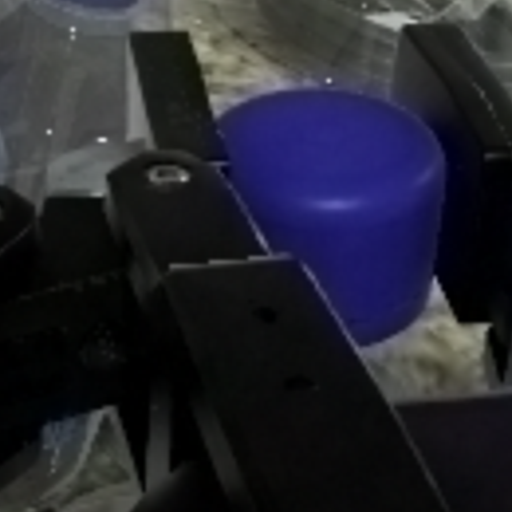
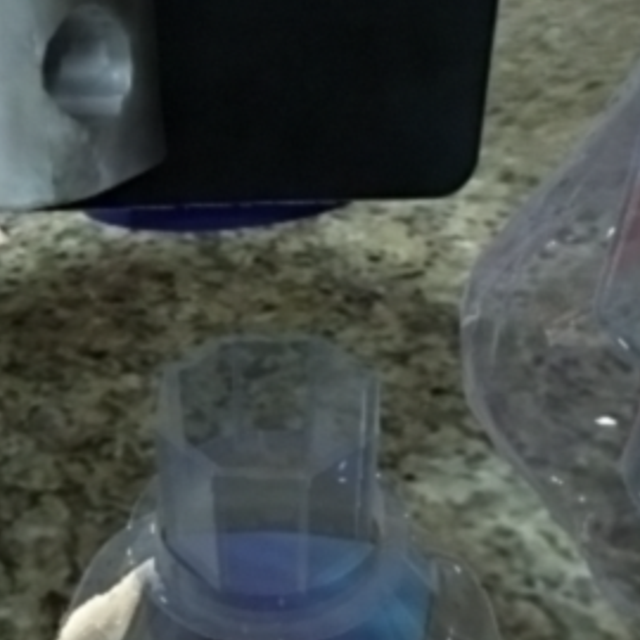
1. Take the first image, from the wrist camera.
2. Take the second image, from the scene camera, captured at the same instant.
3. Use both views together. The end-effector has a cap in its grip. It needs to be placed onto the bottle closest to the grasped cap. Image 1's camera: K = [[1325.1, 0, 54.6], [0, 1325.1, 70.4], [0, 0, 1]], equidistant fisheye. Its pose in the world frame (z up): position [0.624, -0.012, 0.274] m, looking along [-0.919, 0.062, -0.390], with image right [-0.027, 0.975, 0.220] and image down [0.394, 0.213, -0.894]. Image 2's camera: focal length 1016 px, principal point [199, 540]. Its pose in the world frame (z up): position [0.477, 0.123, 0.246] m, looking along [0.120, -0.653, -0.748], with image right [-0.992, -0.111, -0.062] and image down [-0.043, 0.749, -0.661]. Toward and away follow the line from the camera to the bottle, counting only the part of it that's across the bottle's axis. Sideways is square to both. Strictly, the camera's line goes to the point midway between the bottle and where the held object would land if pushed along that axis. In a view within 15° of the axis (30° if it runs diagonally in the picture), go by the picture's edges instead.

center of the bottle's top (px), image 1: [338, 384]
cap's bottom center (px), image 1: [313, 279]
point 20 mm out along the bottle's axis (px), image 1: [388, 260]
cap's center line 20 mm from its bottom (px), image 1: [323, 137]
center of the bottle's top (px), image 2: [268, 399]
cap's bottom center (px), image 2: [226, 185]
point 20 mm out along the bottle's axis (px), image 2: [265, 221]
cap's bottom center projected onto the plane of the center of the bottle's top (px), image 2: [233, 336]
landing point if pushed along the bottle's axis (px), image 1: [270, 392]
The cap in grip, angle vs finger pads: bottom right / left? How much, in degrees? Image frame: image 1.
right, 2°
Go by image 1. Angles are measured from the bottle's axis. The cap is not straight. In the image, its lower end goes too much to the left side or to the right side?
right
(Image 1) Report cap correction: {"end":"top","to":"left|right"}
{"end":"top","to":"right"}
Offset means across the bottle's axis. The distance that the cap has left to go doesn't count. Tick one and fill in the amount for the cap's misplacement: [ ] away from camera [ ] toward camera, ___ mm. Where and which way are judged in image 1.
Toward camera, 7.7 mm
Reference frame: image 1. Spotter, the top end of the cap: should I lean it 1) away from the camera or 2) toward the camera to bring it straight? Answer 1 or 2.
1
